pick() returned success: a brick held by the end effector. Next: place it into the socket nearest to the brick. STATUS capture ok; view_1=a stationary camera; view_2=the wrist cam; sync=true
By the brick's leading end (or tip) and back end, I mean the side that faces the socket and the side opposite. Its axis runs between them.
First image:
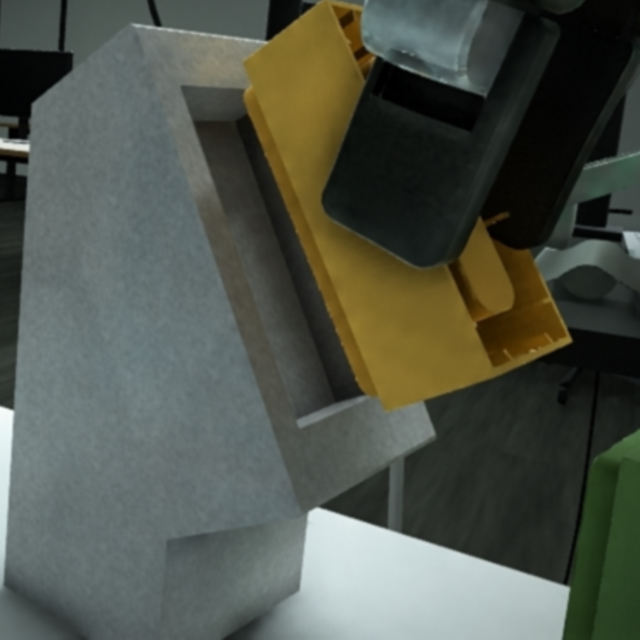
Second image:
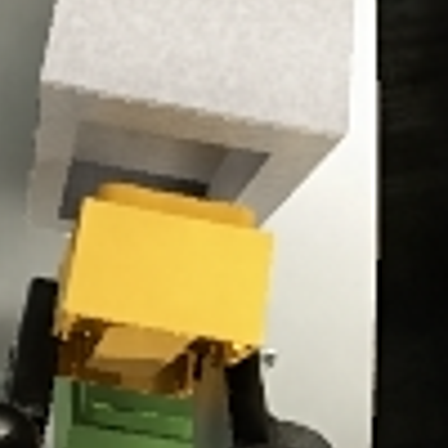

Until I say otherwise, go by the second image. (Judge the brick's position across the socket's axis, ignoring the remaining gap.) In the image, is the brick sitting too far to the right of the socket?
Yes
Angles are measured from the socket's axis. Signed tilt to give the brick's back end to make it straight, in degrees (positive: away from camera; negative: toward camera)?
+3°
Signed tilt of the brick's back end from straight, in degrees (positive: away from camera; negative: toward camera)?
-3°
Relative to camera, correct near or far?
Near
